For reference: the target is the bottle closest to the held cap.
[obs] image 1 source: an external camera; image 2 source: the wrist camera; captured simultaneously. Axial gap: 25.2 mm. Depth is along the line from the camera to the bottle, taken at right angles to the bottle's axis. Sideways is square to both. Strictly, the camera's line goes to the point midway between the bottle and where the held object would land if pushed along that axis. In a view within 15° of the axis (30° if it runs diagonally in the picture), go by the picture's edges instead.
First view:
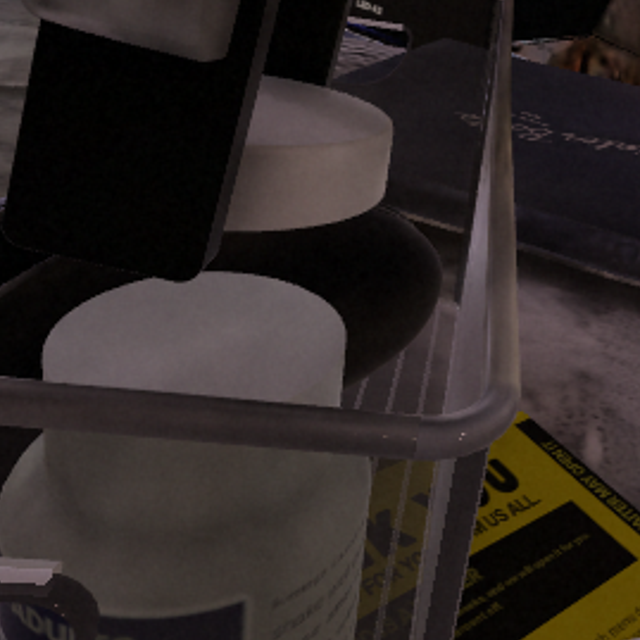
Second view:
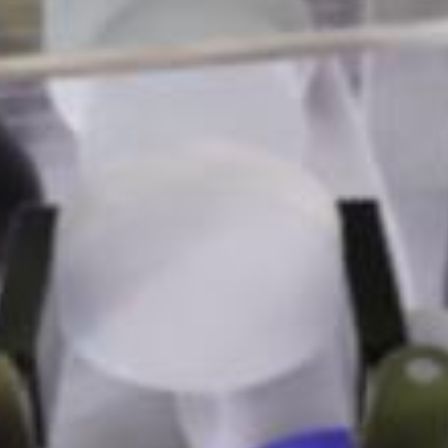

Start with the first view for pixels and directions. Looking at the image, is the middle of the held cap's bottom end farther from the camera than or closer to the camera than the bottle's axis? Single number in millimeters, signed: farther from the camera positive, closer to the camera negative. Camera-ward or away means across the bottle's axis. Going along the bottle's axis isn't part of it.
1.9
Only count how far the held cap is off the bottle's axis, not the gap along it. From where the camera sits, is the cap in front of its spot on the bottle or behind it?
behind
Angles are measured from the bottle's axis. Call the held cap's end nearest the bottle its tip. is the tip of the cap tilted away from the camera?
no
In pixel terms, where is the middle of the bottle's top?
(204, 334)
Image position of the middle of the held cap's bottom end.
(218, 173)
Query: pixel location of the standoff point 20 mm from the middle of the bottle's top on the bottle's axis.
(212, 212)
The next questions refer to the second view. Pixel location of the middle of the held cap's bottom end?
(198, 250)
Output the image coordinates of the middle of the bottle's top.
(194, 149)
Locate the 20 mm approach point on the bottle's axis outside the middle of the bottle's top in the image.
(206, 226)
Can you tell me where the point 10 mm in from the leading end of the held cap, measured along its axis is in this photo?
(199, 294)
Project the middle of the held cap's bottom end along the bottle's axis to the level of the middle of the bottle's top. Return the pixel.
(183, 150)
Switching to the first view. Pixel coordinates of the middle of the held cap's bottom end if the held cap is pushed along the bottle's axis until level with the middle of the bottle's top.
(208, 327)
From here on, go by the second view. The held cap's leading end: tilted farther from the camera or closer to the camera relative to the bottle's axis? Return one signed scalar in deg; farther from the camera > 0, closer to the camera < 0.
1.2
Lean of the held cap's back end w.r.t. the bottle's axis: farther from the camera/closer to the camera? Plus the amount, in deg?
Closer, 1.2°
